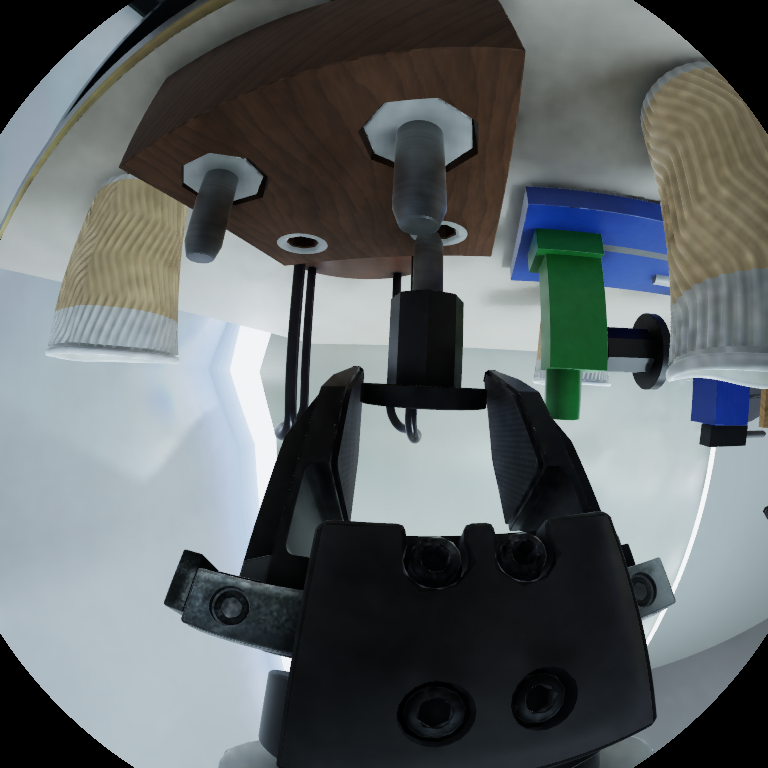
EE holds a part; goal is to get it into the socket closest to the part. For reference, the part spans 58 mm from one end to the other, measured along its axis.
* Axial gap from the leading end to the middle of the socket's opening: 0 mm
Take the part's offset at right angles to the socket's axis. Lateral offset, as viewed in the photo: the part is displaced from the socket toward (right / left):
Left
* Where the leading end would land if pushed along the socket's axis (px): [428, 233]
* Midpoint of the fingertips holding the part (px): [421, 378]
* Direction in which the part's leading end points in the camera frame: [0.05, -1.00, 0.00]
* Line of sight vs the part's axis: 62.7°
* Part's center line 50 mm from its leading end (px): [424, 379]
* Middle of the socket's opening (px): [438, 234]
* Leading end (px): [428, 234]
